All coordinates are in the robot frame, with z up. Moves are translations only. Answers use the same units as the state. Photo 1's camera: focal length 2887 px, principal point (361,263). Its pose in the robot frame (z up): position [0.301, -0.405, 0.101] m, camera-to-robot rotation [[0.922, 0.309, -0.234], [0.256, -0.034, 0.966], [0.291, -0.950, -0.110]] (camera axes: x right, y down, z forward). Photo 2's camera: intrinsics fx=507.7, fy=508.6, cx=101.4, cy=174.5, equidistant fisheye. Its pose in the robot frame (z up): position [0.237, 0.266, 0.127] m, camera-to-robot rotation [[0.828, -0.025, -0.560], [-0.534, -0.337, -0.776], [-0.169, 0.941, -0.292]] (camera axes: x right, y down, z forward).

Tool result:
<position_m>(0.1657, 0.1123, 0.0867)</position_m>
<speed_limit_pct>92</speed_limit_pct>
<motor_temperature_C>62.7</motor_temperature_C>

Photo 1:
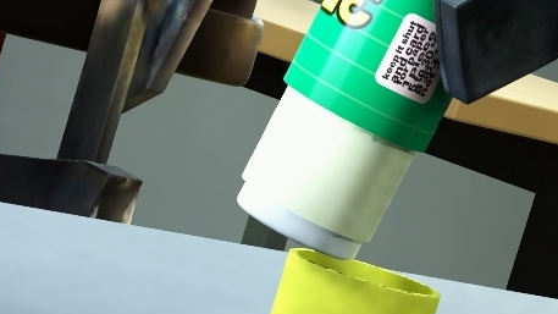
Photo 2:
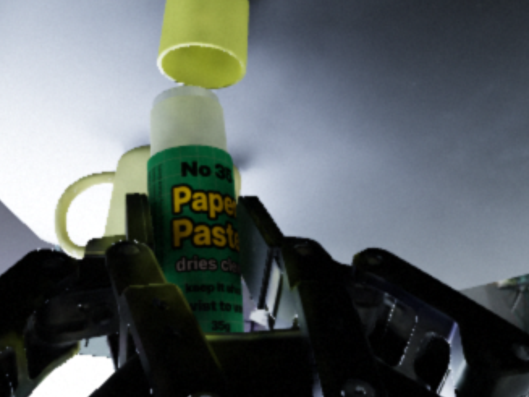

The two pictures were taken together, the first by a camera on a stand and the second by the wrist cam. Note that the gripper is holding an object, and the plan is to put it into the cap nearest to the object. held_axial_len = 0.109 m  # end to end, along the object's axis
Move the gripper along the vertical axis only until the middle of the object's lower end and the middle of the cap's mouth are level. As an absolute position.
(0.1657, 0.1123, 0.0820)
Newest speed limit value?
92%
